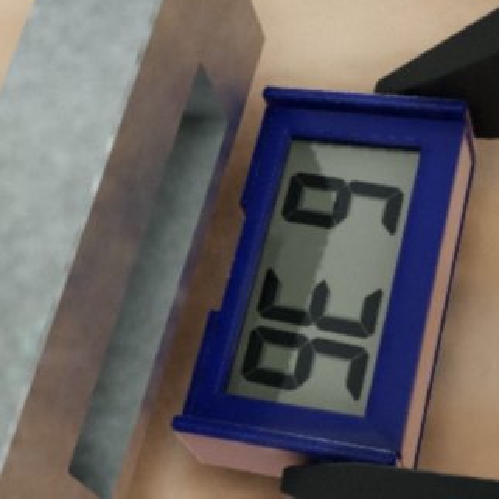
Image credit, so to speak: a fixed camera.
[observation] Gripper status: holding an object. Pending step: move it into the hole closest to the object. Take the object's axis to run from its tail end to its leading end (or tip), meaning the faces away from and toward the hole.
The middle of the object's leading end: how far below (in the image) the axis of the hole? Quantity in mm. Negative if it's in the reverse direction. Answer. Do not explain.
-3.9

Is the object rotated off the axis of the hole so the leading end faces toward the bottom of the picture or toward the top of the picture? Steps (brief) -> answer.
Leading end at (231, 268)
30 mm back along its center line: (412, 291)
If it were straight, that would be at (412, 302)
The difference has a component of 10.7 px toward the top of the picture
At about 6.43 px/mm, that's 10.7 / 6.43 = 1.7 mm
Its tail end leans asin(1.7 / 30) = 3° that way, so its leading end points toward the bottom of the picture
Answer: down

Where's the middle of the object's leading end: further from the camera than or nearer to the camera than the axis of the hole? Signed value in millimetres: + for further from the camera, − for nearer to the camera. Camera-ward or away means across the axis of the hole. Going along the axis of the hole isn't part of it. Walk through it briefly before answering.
Leading end at (231, 268), hole at (156, 278)
Gap along the axis ≈ 3.2 mm
Pushed straight in, it lands at (213, 264)
Its miss has a component of 53.5 px further from the camera
Scale that way ≈ 2.09 px/mm
Offset = 53.5 / 2.09 = 25.6 mm
Answer: +25.6

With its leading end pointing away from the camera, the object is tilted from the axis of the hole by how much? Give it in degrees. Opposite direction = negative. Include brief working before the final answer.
If it were straight, the object would be seen about 73° from end-on
It's seen about 71° from end-on
Its tail end leans 73 - 71 = 2° nearer to the camera, so its leading end points further from the camera
Answer: +2

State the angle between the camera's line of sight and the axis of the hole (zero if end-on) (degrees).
70 degrees
